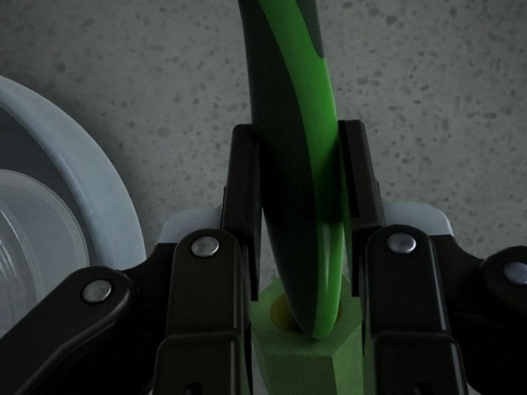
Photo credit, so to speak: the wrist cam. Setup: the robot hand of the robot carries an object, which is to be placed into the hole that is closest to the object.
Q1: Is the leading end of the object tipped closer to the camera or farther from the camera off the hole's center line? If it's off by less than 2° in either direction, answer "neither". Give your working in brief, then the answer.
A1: If it were straight, the object would be seen about 41° from end-on
It's seen about 49° from end-on
Its rear end leans 49 - 41 = 8° farther from the camera, so its leading end points closer to the camera
Answer: Closer
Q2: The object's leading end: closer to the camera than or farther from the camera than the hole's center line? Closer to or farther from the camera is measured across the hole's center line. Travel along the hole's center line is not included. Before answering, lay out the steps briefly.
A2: Leading end at (319, 334), hole at (305, 310)
Gap along the axis ≈ 0.5 mm
Pushed straight in, it lands at (319, 335)
Its miss has a component of 27.6 px closer to the camera
Scale that way ≈ 2.6 px/mm
Offset = 27.6 / 2.6 = 10.6 mm
Answer: Closer
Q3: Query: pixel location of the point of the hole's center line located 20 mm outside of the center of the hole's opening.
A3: (297, 259)
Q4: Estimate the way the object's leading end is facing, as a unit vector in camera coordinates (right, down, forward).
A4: [0.15, 0.88, 0.45]
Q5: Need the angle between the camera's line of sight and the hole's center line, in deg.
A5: 44°
